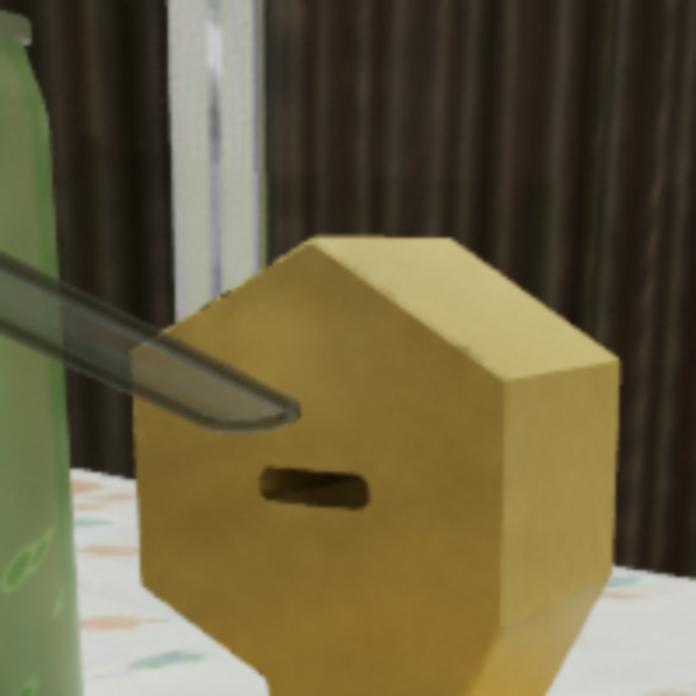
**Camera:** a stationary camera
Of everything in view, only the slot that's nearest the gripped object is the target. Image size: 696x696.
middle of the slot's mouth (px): x=313, y=488
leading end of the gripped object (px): x=269, y=424
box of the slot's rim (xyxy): [259, 466, 369, 509]
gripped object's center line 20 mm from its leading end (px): x=152, y=372
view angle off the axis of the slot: 28°
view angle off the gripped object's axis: 32°
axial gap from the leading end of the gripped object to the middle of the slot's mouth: 6.5 mm
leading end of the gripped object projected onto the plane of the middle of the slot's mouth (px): x=300, y=419
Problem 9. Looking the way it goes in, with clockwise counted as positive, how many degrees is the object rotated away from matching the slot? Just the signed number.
-13
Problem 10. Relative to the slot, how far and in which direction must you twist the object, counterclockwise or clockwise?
Twist it 13° clockwise.
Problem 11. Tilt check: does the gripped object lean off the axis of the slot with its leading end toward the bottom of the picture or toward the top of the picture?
down
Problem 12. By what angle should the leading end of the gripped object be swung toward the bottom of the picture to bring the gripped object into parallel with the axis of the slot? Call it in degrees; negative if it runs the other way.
-18
